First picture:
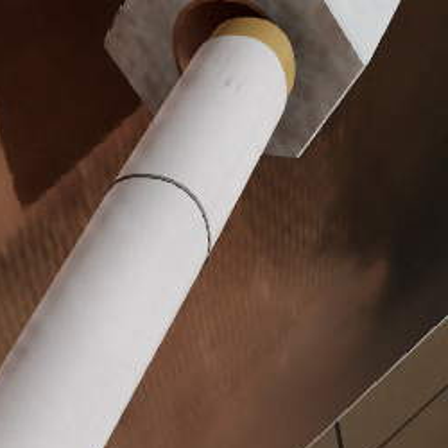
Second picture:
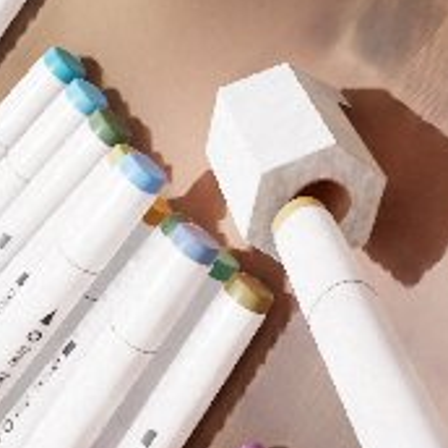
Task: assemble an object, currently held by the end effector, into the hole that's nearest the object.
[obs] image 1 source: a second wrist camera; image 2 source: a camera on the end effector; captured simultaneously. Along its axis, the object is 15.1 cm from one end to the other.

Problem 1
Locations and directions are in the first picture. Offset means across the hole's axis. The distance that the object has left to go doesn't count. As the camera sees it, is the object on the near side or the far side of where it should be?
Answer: the near side

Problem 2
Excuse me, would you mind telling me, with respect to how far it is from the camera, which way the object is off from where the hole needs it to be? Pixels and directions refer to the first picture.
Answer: Too near the camera

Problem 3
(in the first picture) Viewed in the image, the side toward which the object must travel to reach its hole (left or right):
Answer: Left

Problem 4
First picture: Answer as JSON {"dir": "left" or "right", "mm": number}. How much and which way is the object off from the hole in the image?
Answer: {"dir": "right", "mm": 3.5}

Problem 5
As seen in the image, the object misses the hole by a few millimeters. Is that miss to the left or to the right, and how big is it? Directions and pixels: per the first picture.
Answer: To the right, 3.5 mm
